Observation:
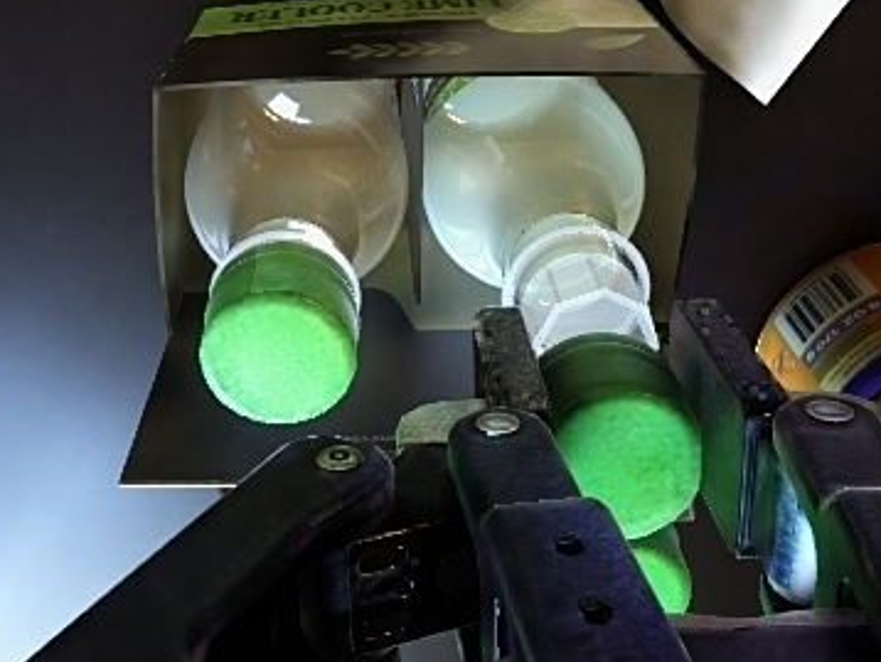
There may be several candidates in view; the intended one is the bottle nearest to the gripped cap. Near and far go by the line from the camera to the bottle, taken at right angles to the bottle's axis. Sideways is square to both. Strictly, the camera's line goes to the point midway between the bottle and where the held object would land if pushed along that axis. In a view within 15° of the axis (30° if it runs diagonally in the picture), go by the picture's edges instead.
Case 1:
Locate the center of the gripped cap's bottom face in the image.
[596, 408]

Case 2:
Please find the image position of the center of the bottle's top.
[595, 344]

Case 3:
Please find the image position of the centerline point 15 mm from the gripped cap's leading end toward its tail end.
[615, 457]

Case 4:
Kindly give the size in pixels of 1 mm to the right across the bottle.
6.2

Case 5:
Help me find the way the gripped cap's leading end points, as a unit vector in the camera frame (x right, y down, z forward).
[-0.01, -0.31, 0.95]

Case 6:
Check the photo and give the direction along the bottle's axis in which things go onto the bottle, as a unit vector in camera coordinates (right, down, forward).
[-0.04, -0.42, 0.91]

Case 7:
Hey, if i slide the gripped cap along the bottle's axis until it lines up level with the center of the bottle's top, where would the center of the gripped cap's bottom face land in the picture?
[580, 364]

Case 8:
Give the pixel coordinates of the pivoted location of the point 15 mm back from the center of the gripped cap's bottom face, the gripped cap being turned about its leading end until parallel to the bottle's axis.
[618, 468]

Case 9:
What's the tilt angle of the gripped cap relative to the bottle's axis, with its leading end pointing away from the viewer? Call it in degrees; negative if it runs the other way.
7

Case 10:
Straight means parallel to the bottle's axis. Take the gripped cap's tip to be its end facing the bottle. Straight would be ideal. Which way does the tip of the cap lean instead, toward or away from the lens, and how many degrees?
Away from the lens, 7°

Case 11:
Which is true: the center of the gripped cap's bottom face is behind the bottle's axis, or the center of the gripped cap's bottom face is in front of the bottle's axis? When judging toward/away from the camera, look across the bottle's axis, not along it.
Behind

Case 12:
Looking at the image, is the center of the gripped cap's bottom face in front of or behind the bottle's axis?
Behind

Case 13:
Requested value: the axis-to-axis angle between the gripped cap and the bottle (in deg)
7°
